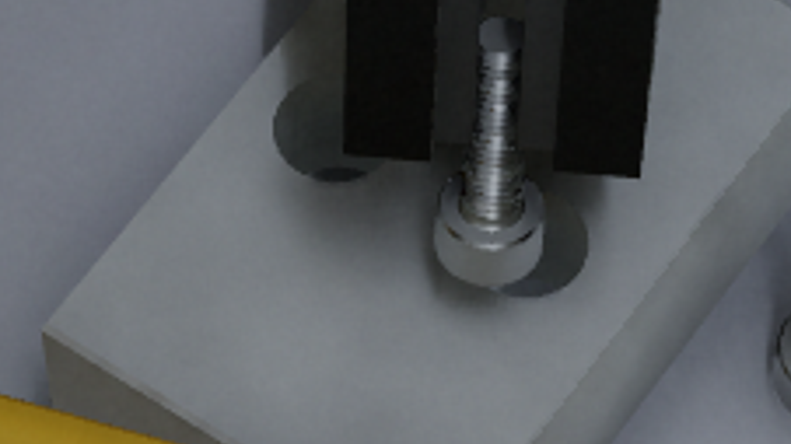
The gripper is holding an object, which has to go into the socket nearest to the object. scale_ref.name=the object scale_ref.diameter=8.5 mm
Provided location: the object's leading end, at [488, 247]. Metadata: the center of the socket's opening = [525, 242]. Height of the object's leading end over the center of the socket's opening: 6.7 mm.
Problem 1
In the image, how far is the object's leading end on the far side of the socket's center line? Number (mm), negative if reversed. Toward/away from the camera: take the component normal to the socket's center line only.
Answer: -4.3
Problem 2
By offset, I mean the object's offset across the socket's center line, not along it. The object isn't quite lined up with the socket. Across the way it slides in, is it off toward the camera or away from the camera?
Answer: toward
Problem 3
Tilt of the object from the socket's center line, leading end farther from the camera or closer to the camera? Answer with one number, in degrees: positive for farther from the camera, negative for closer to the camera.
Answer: -9
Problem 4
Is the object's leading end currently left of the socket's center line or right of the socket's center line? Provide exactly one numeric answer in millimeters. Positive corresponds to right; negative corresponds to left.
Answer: -3.0
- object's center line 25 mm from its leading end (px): [500, 44]
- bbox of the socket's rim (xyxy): [463, 188, 588, 298]
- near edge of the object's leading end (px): [487, 290]
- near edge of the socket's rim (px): [524, 298]
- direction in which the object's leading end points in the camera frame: [-0.09, 0.58, 0.81]
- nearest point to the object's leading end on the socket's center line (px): [527, 201]
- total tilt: 9°
